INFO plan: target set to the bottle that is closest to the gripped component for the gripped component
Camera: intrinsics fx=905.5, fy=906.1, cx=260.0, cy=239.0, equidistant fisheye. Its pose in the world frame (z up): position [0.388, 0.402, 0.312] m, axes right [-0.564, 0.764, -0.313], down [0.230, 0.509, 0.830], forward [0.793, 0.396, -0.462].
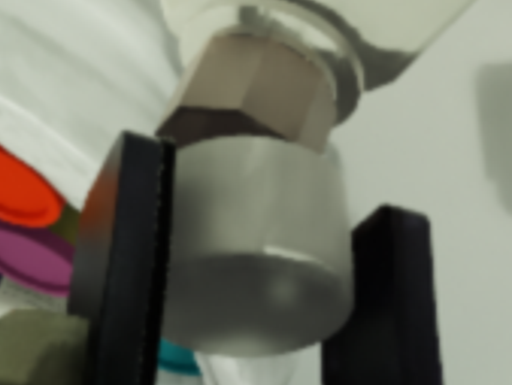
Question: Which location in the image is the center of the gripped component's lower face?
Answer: (244,203)
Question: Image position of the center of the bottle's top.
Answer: (231,159)
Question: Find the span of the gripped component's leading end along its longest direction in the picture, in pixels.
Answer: 207
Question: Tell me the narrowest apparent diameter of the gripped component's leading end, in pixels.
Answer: 124
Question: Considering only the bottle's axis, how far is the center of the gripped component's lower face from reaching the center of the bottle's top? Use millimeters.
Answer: 6.3 mm
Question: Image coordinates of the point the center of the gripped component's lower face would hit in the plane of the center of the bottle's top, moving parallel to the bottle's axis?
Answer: (258,169)
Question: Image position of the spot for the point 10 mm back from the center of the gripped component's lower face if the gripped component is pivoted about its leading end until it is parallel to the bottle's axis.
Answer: (222,261)
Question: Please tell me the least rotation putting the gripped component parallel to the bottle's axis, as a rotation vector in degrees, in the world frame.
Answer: [12, 15, 0]
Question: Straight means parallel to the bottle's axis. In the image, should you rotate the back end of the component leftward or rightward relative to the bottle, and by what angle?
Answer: Leftward, 17°
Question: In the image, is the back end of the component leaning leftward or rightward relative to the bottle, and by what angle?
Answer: Rightward, 17°
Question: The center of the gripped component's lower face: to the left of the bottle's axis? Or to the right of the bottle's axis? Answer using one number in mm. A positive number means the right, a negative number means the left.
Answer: 4.2
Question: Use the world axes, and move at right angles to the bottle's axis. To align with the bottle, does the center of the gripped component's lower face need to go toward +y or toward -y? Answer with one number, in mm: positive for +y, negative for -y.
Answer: -3.7
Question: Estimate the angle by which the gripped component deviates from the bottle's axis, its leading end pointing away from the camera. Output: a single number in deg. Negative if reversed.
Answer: 9
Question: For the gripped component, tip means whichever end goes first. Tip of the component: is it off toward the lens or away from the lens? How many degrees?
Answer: Away from the lens, 9°
